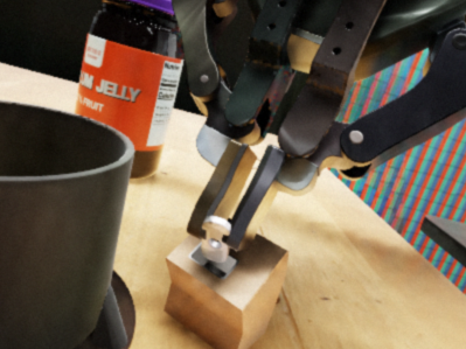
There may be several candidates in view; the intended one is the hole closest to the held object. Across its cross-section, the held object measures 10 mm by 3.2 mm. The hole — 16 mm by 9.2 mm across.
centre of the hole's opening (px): [213, 258]

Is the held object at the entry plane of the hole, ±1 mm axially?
yes
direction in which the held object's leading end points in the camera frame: [-0.06, 0.69, 0.72]

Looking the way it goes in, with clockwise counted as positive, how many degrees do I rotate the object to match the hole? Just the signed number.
+19

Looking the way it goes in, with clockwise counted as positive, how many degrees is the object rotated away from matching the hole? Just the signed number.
-19
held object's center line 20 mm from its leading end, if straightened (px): [211, 224]
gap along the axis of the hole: 0.5 mm

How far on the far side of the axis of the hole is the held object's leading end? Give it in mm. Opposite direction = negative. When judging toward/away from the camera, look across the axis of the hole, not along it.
-0.2

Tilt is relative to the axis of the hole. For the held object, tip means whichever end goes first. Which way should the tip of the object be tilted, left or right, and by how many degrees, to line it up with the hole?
Right, 6 degrees

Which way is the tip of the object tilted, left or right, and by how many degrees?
Left, 6 degrees
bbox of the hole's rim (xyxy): [189, 240, 237, 278]
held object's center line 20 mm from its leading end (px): [217, 226]
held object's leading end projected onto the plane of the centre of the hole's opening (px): [214, 259]
